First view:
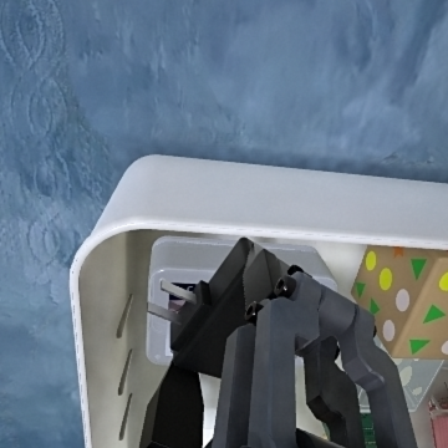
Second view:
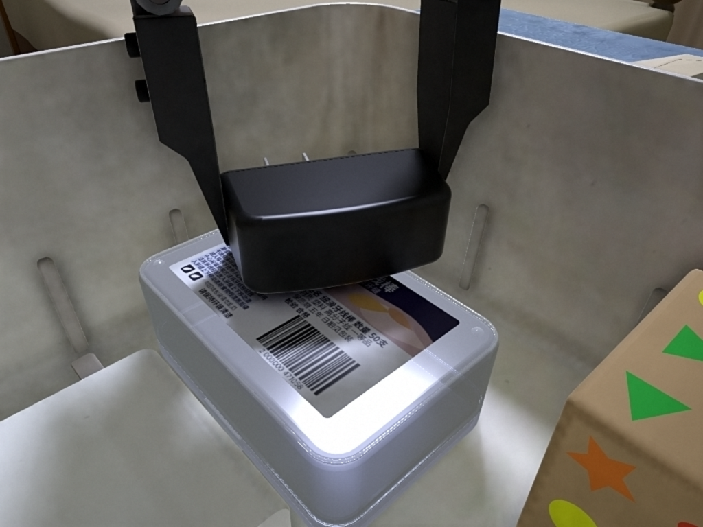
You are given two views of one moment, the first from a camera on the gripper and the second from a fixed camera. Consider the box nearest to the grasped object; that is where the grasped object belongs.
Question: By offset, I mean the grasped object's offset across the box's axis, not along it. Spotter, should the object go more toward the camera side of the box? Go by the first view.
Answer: No

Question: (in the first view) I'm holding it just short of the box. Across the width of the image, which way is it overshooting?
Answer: To the left.
